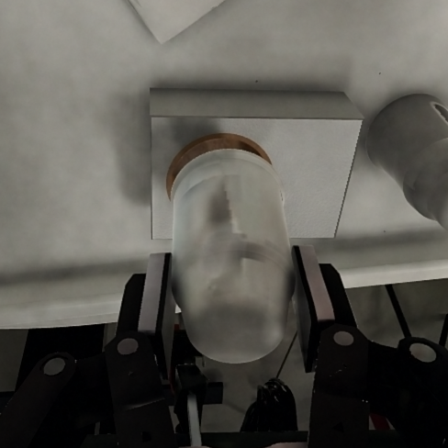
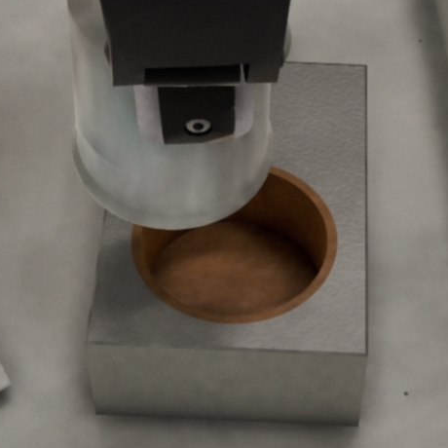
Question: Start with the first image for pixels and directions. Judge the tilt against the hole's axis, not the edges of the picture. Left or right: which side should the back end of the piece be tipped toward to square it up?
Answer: Right
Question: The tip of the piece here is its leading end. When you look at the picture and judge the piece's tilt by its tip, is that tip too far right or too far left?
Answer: The tip is too far right.
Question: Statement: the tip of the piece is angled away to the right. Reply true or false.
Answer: true
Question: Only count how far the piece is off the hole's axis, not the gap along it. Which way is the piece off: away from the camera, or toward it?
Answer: toward
